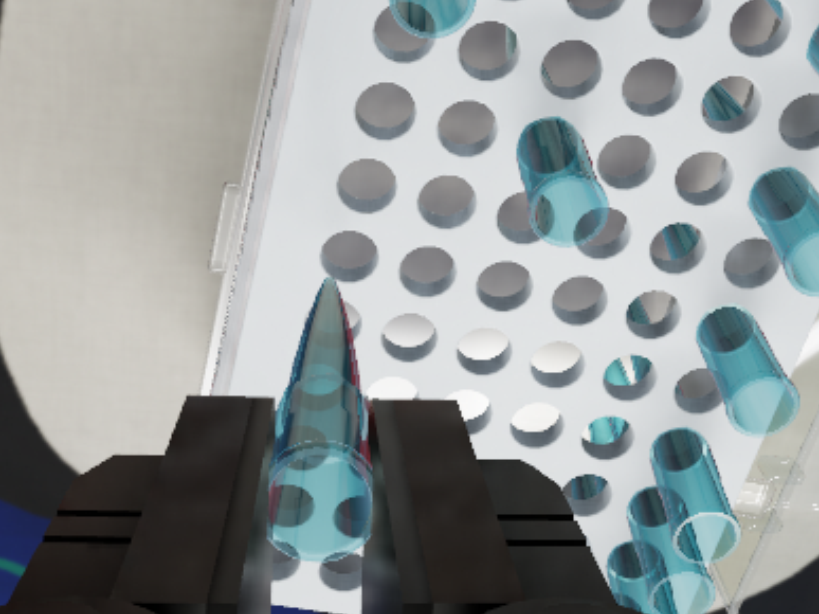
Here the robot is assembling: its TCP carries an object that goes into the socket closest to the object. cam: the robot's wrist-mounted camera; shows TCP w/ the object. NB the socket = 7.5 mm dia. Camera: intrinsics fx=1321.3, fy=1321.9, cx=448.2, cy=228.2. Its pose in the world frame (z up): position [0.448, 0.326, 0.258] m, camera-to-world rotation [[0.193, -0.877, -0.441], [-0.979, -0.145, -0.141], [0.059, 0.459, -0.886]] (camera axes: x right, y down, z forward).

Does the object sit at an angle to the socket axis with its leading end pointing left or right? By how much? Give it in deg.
0°
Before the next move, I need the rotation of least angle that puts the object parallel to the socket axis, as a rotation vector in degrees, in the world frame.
[2, -16, 0]
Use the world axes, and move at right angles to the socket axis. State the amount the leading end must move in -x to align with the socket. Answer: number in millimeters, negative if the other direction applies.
-0.3
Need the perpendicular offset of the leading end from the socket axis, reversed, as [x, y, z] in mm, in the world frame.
[0.3, -2.4, 0.0]
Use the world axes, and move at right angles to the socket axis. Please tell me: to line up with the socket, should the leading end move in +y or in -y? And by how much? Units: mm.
-y, 2.4 mm
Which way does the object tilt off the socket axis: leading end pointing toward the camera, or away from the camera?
away
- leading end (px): [329, 282]
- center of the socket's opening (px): [349, 256]
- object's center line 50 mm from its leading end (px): [323, 411]
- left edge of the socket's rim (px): [320, 256]
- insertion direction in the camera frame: [-0.06, -0.46, 0.89]
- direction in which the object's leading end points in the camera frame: [-0.08, -0.19, 0.98]
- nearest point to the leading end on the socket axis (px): [349, 282]
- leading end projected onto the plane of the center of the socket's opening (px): [330, 256]
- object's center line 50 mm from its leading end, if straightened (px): [318, 548]
